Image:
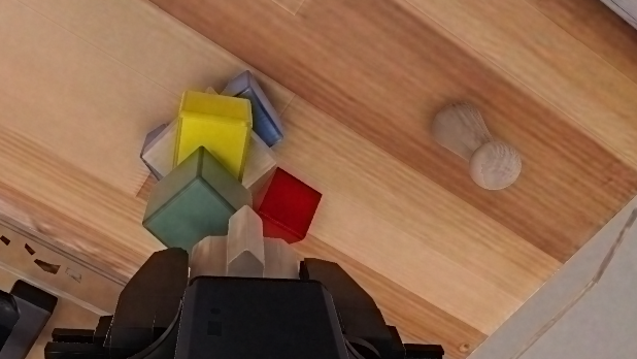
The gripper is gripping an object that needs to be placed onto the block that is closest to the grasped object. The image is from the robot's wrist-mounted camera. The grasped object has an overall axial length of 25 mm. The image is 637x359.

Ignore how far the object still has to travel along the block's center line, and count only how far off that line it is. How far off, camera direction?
3.7 mm too close to the camera.
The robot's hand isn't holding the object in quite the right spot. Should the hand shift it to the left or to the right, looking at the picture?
It should shift it to the left.
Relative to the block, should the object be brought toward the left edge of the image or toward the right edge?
It should be brought toward the left edge.
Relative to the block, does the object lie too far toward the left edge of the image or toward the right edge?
It lies too far toward the right edge.
